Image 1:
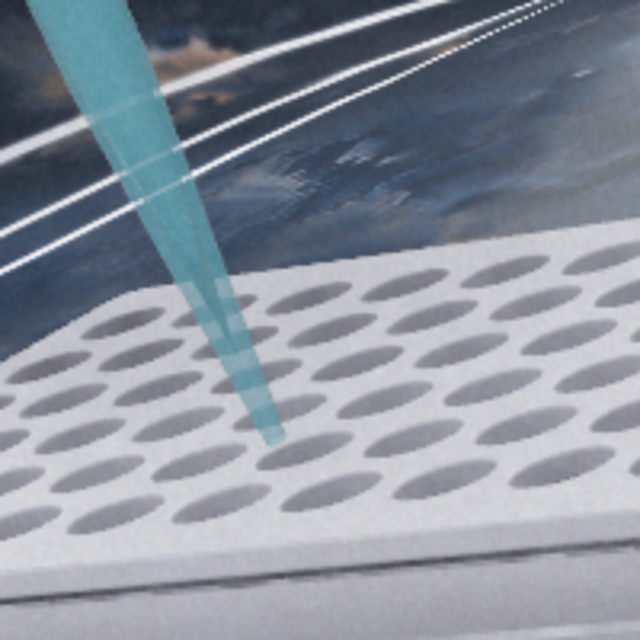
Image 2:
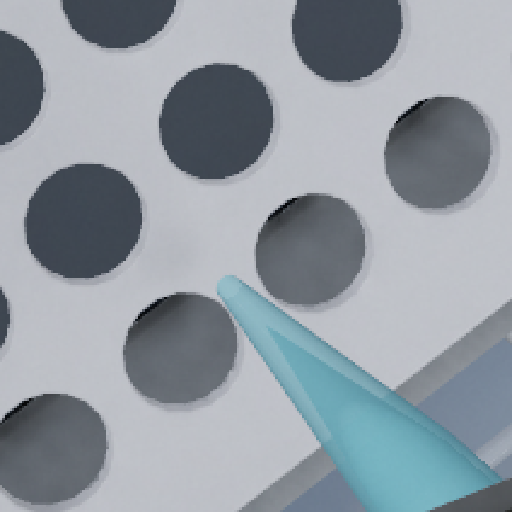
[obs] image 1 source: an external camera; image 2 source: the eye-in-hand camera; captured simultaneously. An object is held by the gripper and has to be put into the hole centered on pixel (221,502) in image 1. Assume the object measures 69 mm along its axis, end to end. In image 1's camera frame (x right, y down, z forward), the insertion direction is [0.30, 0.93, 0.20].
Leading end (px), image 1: (276, 441)
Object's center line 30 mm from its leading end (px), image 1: (115, 84)
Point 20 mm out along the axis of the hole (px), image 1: (138, 248)
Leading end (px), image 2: (228, 286)
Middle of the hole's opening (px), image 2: (184, 352)
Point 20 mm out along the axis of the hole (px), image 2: (248, 430)
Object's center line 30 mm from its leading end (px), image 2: (408, 469)
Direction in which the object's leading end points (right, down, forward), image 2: [-0.40, -0.28, 0.87]
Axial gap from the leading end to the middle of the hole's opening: 3.4 mm
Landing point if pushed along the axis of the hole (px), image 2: (217, 276)
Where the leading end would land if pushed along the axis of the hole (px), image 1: (290, 483)
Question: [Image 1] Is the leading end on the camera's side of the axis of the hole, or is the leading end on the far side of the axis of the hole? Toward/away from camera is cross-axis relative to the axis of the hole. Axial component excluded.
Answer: Camera's side
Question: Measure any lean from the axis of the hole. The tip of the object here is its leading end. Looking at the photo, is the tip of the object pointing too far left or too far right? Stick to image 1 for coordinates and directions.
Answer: It's pointing too far right.
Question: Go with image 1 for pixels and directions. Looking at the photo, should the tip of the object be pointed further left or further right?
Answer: It should be pointed further left.
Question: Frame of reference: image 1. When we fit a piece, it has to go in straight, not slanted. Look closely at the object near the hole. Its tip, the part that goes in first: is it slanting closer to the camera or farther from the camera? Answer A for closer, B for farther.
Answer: B
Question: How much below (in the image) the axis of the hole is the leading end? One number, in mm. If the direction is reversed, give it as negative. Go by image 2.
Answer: -4.9
